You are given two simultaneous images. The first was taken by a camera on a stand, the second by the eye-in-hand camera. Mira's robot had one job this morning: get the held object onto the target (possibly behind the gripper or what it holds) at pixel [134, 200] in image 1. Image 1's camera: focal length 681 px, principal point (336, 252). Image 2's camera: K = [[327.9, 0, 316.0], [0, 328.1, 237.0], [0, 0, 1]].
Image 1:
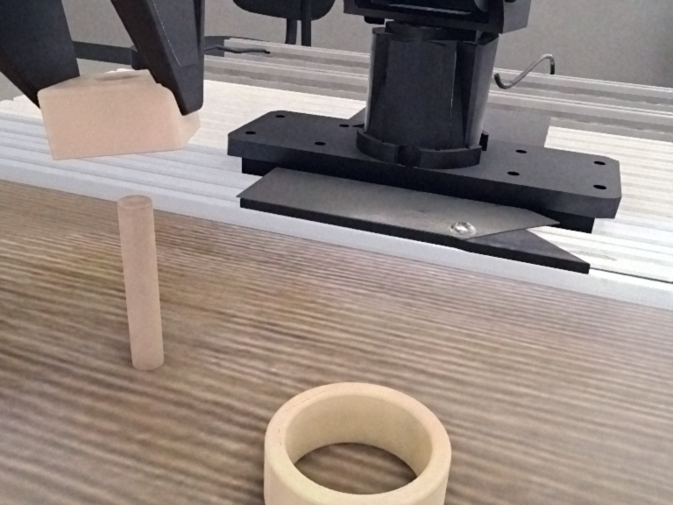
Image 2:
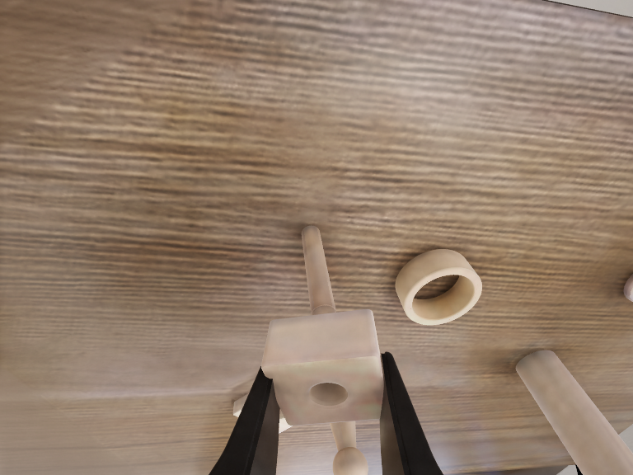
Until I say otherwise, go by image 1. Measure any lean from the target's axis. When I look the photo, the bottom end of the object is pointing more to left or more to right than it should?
right
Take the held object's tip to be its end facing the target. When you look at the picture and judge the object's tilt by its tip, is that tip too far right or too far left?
The tip is too far right.
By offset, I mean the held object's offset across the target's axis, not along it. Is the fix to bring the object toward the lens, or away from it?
Toward the lens, 2.0 mm.
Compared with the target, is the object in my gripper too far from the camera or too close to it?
It's too far from the camera.
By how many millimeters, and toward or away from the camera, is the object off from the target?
2.0 mm away from the camera.
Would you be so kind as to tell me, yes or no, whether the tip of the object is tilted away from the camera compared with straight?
No
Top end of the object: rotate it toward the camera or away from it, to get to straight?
Toward
